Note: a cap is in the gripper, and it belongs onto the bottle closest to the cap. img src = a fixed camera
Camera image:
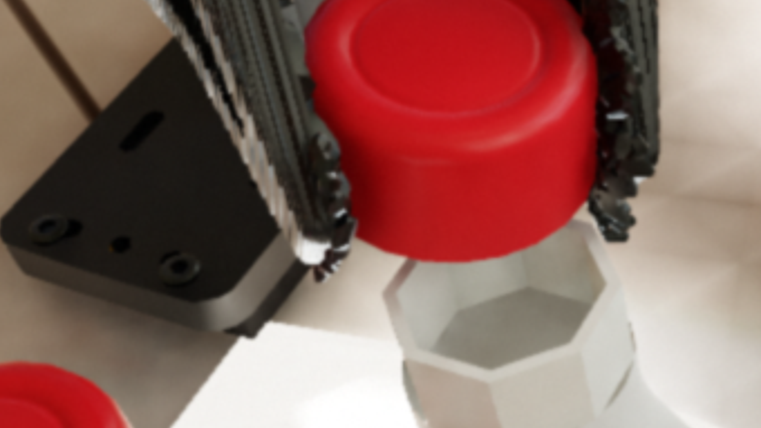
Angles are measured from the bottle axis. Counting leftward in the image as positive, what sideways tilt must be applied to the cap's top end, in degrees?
9°
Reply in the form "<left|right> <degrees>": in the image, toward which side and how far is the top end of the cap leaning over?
right 9
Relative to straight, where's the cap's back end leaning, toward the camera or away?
It's leaning toward the camera.
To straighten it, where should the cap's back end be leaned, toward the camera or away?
It should be leaned away from the camera.
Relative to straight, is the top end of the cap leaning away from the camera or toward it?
It leans 4 degrees toward the camera.
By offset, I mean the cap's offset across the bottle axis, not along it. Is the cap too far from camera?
Yes
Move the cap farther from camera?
No
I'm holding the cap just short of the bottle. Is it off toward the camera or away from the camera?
It's off away from the camera.
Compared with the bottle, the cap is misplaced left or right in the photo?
Left
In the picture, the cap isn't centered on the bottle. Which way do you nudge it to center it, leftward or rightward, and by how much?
Rightward, 1.3 mm
